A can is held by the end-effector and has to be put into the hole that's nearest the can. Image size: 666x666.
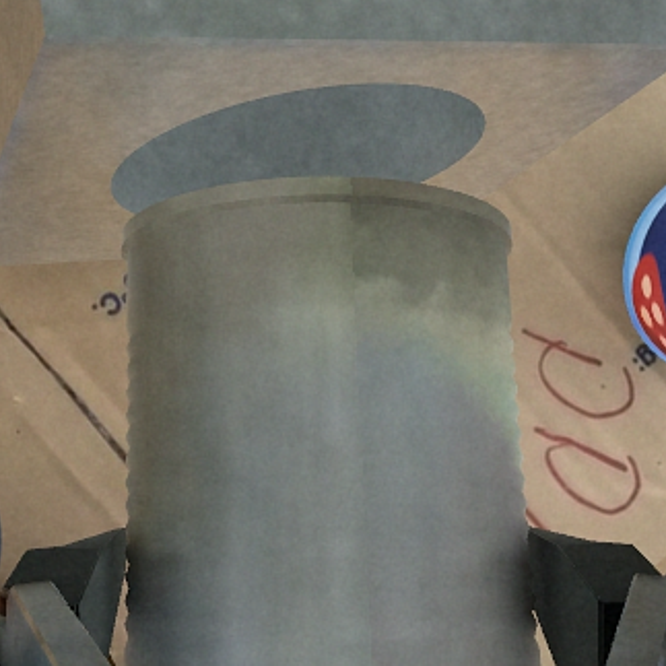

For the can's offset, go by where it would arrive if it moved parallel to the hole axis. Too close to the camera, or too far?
Too close.

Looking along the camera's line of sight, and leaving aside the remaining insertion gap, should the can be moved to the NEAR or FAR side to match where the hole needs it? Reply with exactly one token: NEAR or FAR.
FAR

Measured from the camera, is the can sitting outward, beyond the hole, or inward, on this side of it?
Inward

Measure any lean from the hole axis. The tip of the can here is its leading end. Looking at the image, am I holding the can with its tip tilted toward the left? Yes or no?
No

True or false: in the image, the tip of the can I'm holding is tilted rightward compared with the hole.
True

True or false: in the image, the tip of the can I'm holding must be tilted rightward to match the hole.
False
